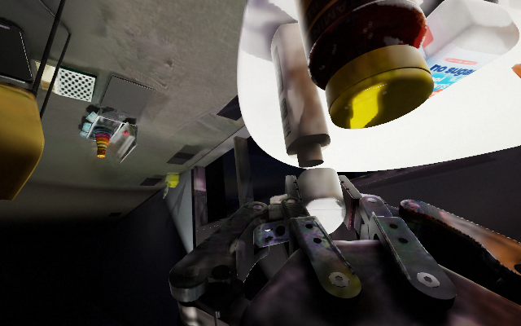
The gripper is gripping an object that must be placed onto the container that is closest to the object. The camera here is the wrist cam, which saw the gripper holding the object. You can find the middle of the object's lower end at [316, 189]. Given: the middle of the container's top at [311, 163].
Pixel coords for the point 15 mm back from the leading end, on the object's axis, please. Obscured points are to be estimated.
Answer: [319, 208]
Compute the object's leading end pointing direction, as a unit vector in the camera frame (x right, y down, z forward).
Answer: [0.01, -0.71, 0.70]
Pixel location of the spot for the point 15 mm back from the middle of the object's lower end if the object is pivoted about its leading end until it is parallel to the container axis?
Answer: [320, 211]
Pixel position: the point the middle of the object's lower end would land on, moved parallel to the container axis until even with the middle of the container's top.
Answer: [311, 164]
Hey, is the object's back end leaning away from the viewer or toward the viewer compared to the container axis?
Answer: Toward
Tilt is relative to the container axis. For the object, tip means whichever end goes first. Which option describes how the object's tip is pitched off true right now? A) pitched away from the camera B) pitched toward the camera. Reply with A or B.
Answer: A
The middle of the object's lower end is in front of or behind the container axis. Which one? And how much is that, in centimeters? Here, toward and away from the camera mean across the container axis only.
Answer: Unclear from this view: somewhere between 0.5 cm in front and 0.7 cm behind. A closer look or another angle would help.
